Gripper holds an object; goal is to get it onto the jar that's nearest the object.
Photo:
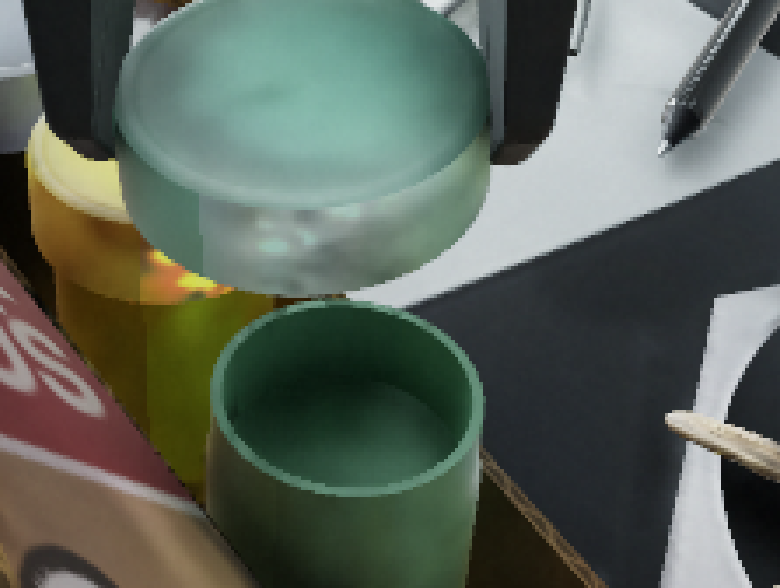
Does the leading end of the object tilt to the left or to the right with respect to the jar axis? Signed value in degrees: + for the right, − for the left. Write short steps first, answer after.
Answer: Leading end at [304, 166]
10 mm back along its center line: [300, 69]
If it were straight, that would be at [308, 65]
The difference has a component of 7.0 px to the left
At about 12.62 px/mm, that's 7.0 / 12.62 = 0.6 mm
Its rear end leans asin(0.6 / 10) = 3° that way, so its leading end points to the right
Answer: 3
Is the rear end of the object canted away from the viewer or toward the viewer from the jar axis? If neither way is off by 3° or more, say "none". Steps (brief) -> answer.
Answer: If it were straight, the object would be seen about 54° from end-on
It's seen about 50° from end-on
Its rear end leans 54 - 50 = 4° toward the viewer, so its leading end points away from the viewer
Answer: toward
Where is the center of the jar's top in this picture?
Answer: [346, 389]
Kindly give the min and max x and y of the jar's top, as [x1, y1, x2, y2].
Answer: [211, 298, 483, 496]
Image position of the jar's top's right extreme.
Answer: [484, 399]
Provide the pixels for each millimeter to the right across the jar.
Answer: 10.8
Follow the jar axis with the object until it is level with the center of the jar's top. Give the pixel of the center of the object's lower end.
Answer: [294, 393]
